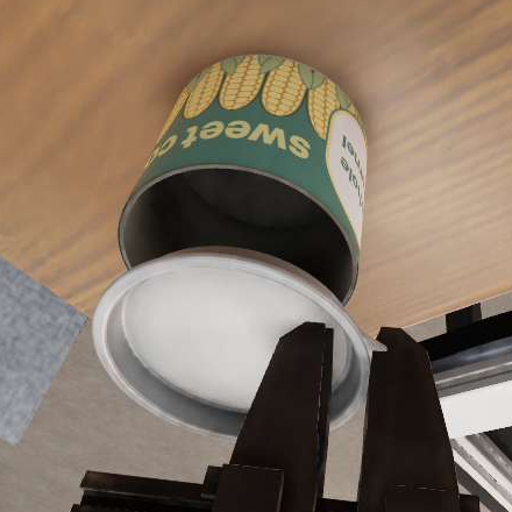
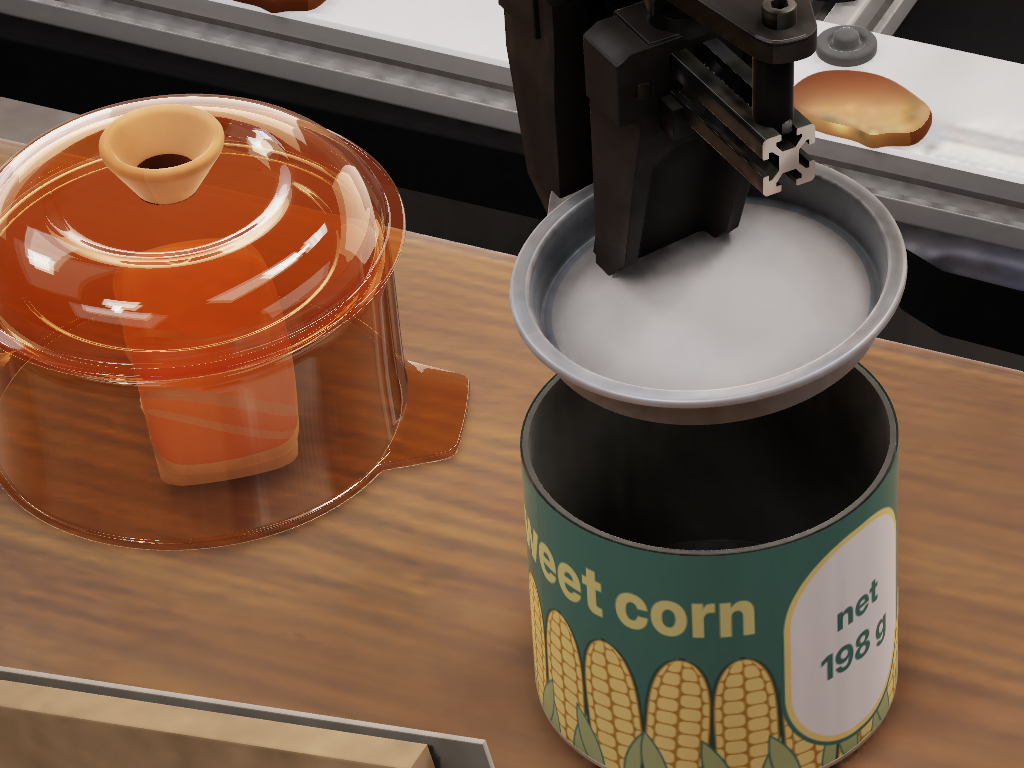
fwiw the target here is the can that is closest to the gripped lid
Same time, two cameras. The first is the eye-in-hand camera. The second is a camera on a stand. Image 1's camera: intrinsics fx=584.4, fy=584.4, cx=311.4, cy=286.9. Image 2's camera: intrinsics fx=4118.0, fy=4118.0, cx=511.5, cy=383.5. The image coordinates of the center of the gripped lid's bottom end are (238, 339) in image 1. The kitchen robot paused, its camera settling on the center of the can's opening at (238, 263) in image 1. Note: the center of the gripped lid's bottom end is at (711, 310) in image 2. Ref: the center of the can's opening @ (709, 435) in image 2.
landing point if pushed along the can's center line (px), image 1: (254, 273)
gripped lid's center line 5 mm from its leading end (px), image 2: (708, 287)
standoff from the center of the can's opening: 23 mm
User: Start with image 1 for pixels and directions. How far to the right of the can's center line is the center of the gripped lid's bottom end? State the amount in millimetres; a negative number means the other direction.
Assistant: 5
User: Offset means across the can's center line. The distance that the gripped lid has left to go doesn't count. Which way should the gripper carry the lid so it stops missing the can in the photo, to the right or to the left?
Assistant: It should carry it to the left.
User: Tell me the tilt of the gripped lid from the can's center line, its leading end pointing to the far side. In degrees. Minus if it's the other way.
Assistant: 5
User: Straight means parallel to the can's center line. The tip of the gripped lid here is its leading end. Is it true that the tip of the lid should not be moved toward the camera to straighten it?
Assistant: No
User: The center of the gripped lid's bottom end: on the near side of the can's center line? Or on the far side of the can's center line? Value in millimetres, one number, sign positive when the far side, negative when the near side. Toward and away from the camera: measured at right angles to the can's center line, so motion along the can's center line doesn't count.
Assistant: 2
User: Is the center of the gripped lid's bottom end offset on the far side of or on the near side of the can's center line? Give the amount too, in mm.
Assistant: far side, 2 mm
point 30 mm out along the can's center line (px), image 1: (213, 353)
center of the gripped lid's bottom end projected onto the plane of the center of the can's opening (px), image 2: (714, 415)
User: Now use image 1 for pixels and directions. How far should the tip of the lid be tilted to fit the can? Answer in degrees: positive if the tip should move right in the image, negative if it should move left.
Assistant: -2°
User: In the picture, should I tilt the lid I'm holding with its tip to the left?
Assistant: Yes
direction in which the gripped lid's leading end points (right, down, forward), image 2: [0.13, 0.76, 0.64]
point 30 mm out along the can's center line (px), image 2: (705, 293)
